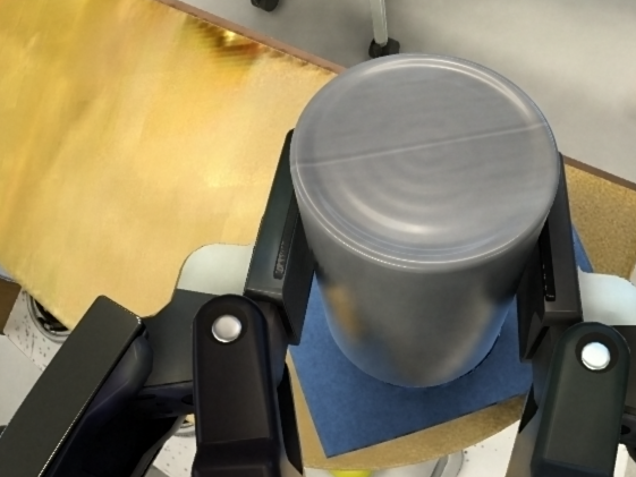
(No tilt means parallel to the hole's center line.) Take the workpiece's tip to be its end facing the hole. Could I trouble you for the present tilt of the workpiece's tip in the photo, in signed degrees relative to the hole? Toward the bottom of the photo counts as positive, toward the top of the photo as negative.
+18.5°

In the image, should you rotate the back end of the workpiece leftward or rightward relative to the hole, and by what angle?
Leftward, 8.9°

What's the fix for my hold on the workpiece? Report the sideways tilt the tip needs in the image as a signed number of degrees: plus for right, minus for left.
8.9°

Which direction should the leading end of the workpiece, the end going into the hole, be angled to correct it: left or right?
right
